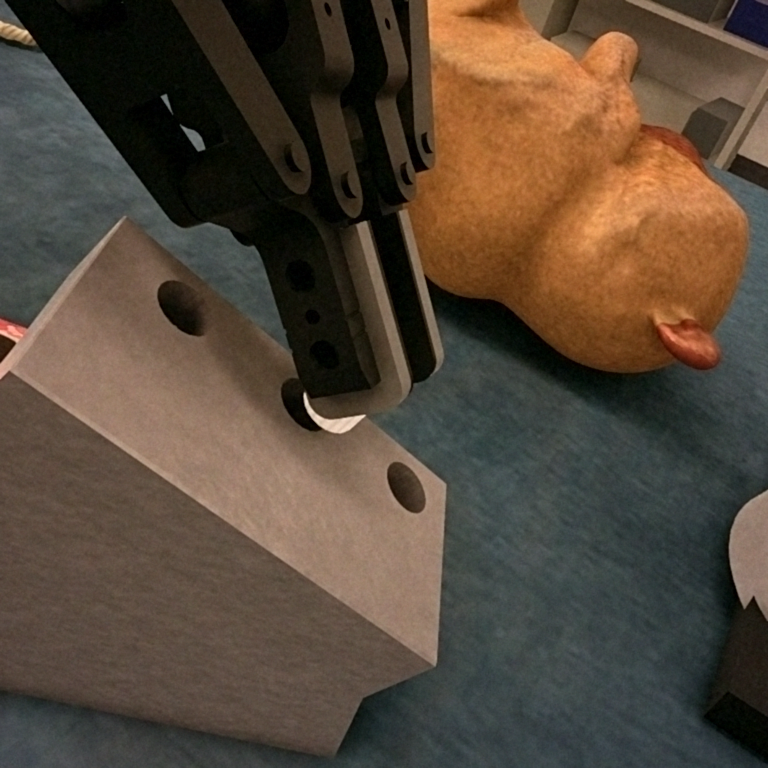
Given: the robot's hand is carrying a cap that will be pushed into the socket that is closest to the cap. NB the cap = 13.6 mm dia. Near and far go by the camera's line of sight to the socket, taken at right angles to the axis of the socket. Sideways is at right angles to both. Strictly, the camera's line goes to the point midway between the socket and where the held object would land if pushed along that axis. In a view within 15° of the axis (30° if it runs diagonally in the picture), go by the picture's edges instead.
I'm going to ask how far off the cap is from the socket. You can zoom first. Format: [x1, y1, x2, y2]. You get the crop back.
[250, 350, 400, 500]
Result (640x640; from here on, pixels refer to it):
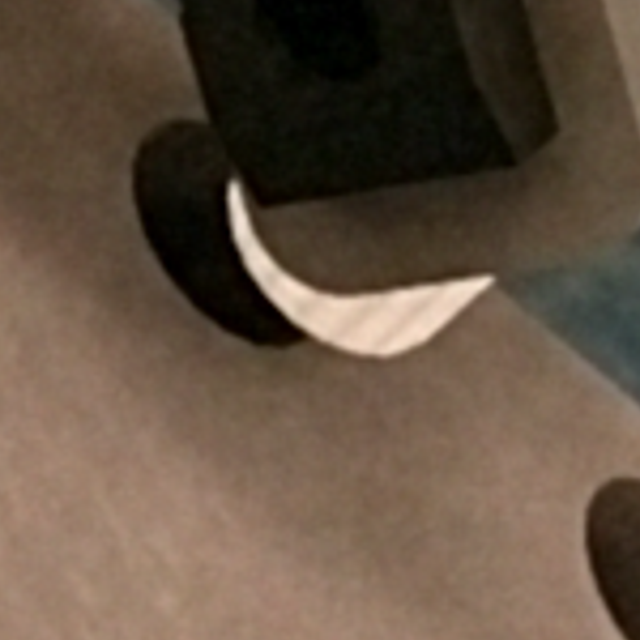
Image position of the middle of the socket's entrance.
(232, 232)
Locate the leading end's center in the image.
(319, 262)
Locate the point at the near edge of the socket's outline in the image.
(167, 276)
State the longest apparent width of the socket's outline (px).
261
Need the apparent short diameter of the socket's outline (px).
150
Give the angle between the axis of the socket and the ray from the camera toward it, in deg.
55.1
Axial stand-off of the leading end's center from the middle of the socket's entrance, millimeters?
5.8 mm
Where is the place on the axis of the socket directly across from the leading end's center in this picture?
(302, 181)
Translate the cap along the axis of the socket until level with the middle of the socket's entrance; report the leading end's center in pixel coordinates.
(247, 313)
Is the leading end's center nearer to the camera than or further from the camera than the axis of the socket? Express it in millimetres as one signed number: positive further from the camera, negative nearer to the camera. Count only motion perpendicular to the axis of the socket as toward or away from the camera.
-3.3
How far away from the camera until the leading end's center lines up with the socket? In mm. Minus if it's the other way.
3.3
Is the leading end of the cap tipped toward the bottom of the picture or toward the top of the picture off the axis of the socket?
Down
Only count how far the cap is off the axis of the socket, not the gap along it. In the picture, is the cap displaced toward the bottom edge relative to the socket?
Yes
